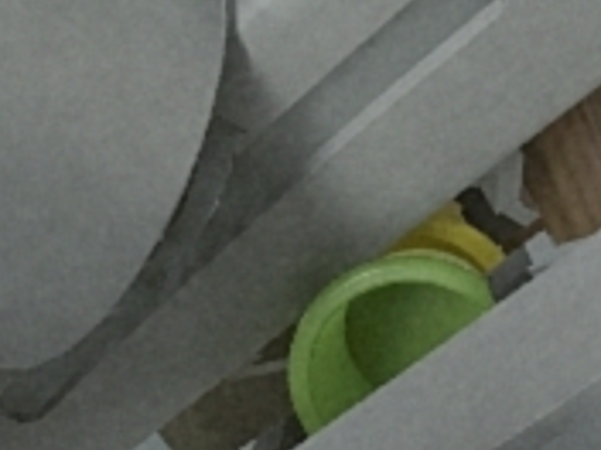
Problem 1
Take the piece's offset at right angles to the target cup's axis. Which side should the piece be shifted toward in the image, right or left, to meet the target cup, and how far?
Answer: Left, 2 mm
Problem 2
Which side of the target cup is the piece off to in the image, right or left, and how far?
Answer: Right, 2 mm
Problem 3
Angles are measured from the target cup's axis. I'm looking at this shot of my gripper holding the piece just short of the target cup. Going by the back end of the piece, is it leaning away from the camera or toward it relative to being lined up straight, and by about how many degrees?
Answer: Toward the camera, 11°
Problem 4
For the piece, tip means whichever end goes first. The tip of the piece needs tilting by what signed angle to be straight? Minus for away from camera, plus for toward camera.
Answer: +11°
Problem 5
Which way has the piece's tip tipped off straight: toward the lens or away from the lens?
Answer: Away from the lens, by 11°.
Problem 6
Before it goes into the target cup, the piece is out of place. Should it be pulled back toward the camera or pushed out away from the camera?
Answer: Pushed out
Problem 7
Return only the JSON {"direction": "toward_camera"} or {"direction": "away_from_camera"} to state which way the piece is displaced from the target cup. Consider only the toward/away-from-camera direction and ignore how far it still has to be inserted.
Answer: {"direction": "toward_camera"}
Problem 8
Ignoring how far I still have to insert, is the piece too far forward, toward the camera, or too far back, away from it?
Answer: It's too far forward.
